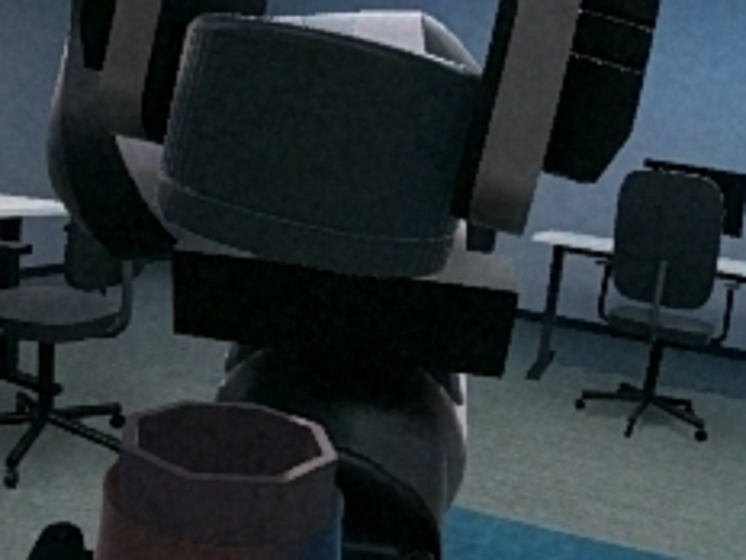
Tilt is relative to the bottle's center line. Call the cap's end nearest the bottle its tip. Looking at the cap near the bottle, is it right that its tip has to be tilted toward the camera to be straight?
Yes
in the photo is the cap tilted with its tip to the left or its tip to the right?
left
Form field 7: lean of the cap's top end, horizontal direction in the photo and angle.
Right, 7°
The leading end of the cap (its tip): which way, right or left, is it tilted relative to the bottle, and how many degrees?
Left, 7°
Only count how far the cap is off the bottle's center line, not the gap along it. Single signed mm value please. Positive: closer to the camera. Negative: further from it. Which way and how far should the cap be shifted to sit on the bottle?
-2
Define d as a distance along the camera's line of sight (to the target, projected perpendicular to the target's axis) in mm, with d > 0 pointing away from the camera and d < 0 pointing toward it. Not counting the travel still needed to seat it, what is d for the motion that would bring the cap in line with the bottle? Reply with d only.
2
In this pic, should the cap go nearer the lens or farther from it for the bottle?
Farther
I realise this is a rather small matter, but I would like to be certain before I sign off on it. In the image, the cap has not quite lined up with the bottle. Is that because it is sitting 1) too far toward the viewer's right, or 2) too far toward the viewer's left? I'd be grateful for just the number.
1
